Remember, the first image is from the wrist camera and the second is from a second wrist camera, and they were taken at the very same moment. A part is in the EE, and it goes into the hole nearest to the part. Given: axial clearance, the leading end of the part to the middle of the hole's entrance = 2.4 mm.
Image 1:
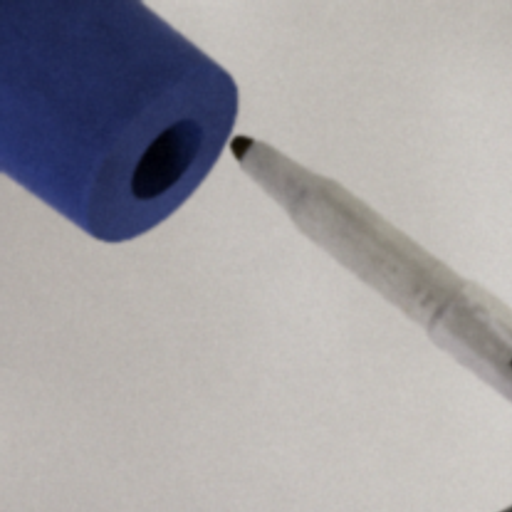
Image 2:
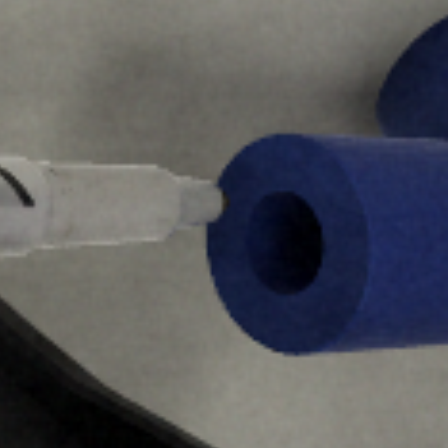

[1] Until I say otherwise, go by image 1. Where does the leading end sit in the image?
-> [233, 140]
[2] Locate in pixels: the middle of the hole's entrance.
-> [168, 159]
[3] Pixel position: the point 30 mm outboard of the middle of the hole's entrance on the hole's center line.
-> [389, 328]
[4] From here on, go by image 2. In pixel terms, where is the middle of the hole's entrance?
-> [284, 242]
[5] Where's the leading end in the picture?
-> [224, 201]
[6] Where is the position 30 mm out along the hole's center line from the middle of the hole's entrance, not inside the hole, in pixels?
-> [91, 244]
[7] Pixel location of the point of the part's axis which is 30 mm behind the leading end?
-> [29, 205]
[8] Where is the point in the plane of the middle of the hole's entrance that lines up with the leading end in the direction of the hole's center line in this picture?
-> [238, 201]
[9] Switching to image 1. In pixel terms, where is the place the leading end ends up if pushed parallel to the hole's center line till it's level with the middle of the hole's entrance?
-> [215, 126]
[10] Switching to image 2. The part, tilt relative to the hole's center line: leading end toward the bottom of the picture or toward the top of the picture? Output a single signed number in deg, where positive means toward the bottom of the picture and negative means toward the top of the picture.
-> -1
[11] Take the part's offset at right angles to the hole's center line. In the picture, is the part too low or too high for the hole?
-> It's too high in the picture.
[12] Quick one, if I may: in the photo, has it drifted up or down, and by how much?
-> Up, 4.5 mm
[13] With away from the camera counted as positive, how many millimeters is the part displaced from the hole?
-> 6.5 mm
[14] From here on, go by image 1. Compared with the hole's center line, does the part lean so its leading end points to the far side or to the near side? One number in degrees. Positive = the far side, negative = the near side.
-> 1
